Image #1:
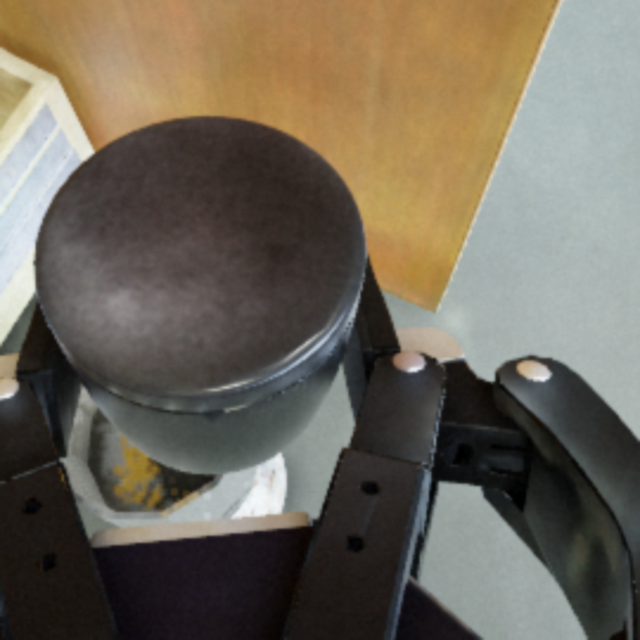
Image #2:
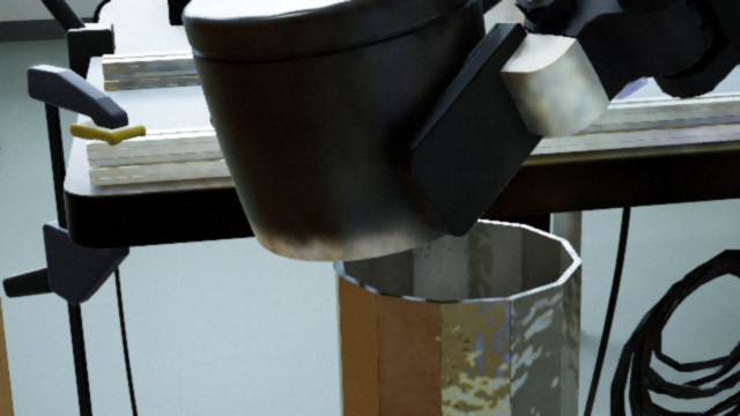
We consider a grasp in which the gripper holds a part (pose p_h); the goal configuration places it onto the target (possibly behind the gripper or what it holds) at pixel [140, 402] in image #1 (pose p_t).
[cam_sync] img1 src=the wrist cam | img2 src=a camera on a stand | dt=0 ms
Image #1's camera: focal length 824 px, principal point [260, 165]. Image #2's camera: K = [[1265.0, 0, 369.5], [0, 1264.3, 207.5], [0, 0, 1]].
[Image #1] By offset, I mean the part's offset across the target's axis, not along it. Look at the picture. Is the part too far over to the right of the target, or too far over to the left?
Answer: right
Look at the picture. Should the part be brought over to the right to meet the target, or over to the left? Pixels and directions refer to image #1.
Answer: left
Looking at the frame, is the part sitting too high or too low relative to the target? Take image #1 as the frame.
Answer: Too high
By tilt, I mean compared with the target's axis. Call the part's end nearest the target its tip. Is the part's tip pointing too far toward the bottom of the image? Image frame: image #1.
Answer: Yes
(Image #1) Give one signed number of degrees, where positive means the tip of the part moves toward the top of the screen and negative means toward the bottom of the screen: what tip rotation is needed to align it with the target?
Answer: 10
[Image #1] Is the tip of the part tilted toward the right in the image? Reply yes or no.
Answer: no
